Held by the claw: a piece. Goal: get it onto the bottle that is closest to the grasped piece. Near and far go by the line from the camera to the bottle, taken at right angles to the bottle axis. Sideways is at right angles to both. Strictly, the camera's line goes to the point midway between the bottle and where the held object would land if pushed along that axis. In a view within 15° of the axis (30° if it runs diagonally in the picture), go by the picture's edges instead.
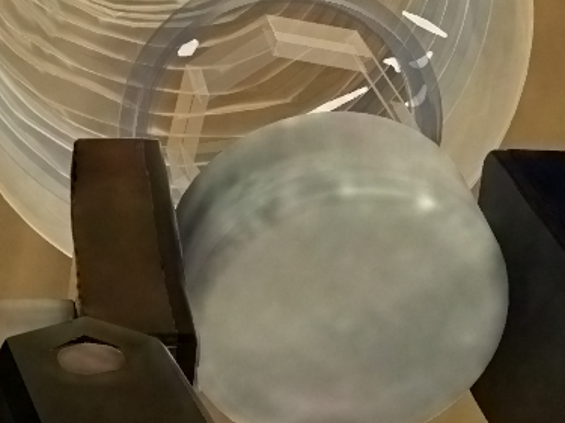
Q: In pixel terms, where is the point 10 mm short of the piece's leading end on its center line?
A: (341, 321)
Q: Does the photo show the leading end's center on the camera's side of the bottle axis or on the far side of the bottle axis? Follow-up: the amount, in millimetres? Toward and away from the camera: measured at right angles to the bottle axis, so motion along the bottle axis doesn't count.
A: 4.7 mm to the far side
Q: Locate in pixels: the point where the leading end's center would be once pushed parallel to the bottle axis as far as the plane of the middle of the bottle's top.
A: (305, 208)
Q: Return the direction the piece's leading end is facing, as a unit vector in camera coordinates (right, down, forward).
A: [-0.03, -0.49, 0.87]
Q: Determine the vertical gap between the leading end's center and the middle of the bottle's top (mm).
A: 8.9
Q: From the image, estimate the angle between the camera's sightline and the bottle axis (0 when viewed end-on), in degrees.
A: 22
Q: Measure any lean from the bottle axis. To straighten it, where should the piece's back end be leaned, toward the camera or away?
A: It should be leaned toward the camera.
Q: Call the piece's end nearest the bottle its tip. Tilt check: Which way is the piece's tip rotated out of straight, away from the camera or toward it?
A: The tip is rotated 11° toward the camera.
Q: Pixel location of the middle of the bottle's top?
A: (296, 159)
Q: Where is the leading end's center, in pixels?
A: (320, 249)
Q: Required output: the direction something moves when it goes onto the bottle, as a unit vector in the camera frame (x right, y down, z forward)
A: [0.00, -0.32, 0.95]
